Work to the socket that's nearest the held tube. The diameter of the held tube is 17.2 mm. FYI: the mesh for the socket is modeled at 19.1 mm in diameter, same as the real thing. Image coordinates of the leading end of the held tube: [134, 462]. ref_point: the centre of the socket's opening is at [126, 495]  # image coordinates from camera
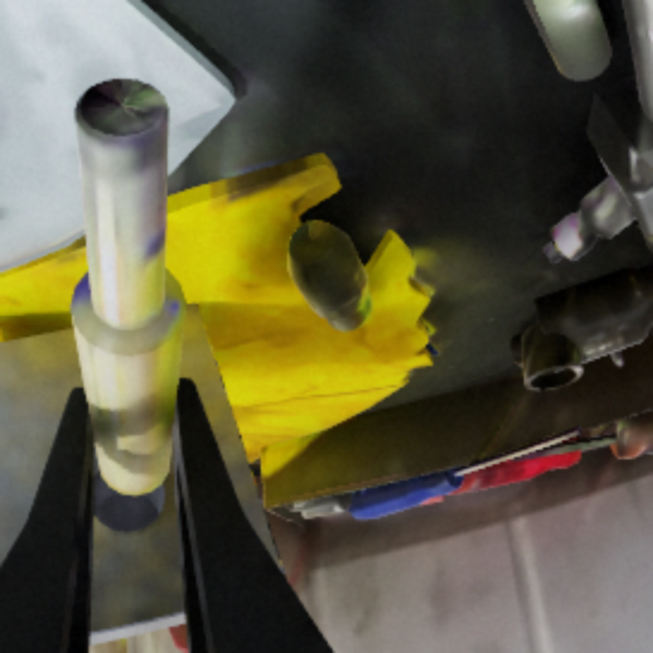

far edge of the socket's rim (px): [126, 459]
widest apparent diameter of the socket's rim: 77 px
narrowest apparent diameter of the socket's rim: 71 px
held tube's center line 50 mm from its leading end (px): [131, 378]

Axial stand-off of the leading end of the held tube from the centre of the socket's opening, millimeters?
Can't tell exactly from nearly end-on: roughly 0 to 20 mm. A look from the side would help.
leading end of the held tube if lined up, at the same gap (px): [126, 485]
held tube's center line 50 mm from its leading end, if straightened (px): [135, 381]

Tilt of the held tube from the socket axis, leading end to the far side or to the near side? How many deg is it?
near side, 1°

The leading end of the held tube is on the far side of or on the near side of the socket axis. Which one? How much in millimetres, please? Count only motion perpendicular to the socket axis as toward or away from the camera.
far side, 5.9 mm

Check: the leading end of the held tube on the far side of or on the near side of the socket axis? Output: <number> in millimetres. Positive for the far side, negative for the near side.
5.9

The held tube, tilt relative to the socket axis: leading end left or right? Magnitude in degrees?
right, 1°
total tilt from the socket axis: 1°
